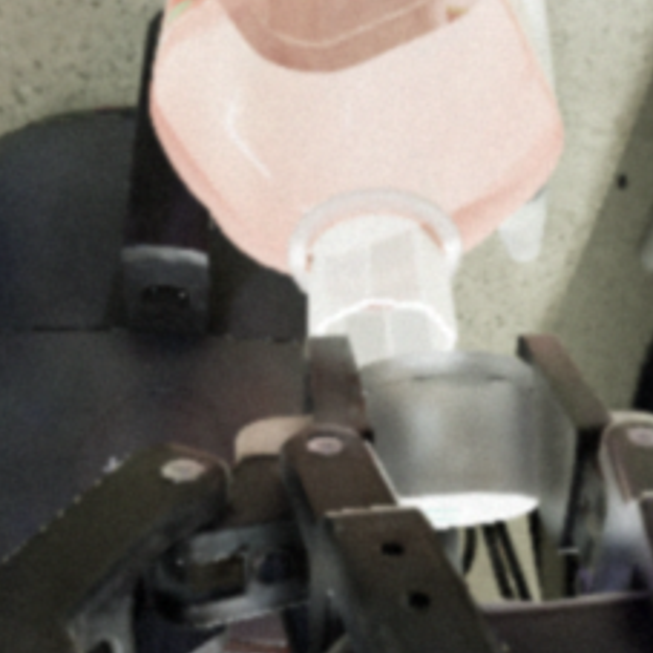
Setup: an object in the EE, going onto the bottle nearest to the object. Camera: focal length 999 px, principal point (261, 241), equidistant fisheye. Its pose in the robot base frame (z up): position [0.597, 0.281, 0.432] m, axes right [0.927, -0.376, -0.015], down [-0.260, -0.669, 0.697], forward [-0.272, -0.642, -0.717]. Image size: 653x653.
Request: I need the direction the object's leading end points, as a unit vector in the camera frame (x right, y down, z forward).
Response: [0.00, -0.90, 0.43]
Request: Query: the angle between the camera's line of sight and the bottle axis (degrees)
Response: 51°
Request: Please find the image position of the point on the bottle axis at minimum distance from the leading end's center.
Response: (385, 386)
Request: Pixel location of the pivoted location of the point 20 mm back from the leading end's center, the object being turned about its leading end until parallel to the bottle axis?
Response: (451, 479)
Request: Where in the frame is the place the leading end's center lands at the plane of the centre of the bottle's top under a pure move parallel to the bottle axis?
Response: (434, 339)
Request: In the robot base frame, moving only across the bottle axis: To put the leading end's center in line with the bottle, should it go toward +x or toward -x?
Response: -x
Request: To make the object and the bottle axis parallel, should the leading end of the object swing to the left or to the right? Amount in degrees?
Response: Left, 3°
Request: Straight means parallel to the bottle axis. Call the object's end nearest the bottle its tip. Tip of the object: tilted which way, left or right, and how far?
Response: 3° to the right
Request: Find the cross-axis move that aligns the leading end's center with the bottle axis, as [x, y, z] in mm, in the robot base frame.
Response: [-9.1, 1.2, 0.0]
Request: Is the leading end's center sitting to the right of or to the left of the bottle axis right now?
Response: Right
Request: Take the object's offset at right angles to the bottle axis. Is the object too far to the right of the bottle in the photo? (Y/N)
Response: Y
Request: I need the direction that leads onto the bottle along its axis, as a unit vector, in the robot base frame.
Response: [0.00, 0.00, -1.00]
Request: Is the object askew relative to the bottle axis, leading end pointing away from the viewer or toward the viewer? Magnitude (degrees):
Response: Toward, 20°
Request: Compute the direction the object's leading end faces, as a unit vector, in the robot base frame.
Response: [0.12, 0.33, -0.94]
